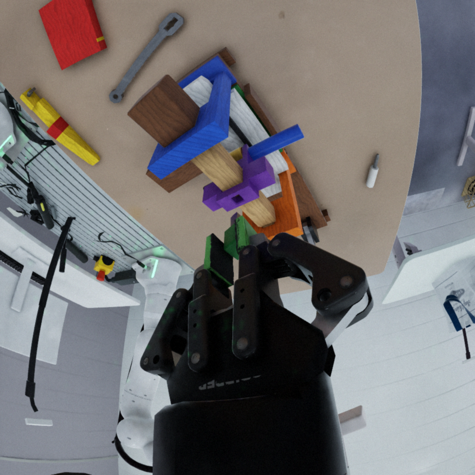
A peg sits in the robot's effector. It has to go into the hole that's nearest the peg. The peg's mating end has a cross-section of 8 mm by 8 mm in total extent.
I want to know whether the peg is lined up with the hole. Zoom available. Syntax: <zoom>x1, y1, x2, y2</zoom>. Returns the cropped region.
<zoom>200, 150, 300, 250</zoom>
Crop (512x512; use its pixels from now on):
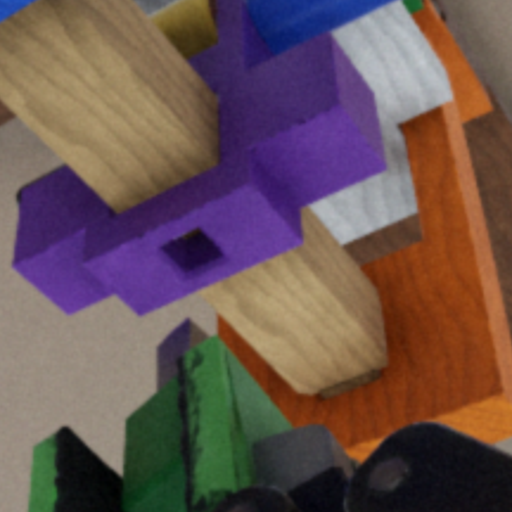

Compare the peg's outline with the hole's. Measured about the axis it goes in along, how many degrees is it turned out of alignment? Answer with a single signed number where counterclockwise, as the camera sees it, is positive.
+11 degrees

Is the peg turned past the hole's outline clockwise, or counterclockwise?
counterclockwise

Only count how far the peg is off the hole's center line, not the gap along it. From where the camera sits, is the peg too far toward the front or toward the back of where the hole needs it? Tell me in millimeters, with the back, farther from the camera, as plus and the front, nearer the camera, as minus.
+8.3 mm

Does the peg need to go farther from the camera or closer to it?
Closer to the camera, by 8.3 mm.

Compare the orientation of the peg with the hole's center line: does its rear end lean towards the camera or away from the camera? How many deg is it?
towards, 22°

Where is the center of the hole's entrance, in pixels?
(191, 254)

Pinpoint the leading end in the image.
(188, 334)

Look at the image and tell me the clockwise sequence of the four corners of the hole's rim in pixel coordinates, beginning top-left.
(155, 249), (199, 229), (228, 259), (184, 279)

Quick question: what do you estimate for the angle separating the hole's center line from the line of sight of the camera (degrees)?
46°

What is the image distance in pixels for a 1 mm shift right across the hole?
5.6

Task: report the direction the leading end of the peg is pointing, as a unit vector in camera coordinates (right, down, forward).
[-0.02, -0.56, 0.83]

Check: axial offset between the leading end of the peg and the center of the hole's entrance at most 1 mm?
no

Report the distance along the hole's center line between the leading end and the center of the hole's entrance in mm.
11.7 mm

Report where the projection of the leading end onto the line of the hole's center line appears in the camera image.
(192, 303)

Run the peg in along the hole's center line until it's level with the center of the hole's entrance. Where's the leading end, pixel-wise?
(187, 285)
